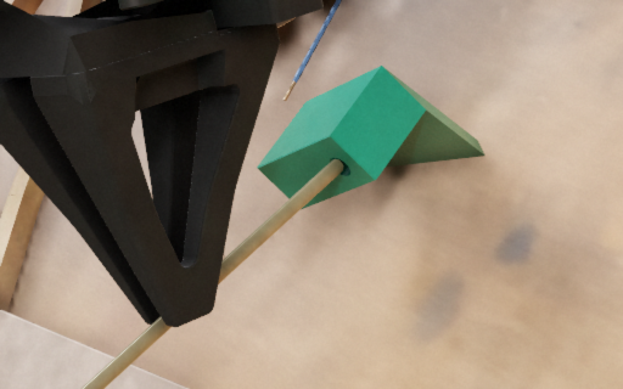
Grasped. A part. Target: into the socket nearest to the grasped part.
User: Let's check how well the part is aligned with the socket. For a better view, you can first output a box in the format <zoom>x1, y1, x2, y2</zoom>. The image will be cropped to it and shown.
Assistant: <zoom>250, 110, 380, 240</zoom>
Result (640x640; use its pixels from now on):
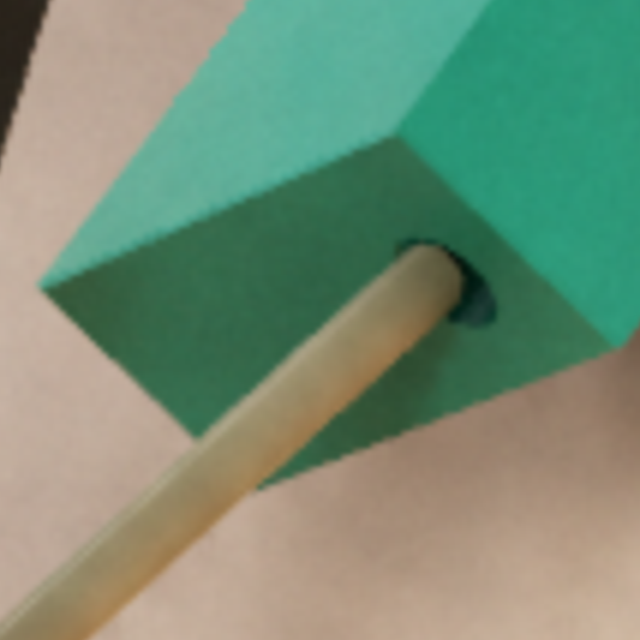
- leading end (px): (440, 269)
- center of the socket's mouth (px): (445, 282)
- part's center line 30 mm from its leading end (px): (114, 566)
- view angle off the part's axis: 54.6 deg
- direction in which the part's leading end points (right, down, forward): [0.61, -0.56, 0.56]
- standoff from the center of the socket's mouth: 0.5 mm
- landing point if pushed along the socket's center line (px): (444, 263)

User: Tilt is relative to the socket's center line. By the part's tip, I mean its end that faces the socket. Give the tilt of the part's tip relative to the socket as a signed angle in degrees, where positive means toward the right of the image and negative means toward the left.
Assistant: +9.4°

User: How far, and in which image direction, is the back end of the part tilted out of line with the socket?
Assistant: 9.4° to the left

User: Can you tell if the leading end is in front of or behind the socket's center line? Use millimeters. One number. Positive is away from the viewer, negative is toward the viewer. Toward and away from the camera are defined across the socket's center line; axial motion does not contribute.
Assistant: -1.8

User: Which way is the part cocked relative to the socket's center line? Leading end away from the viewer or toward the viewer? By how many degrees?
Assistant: away, 6.7 deg
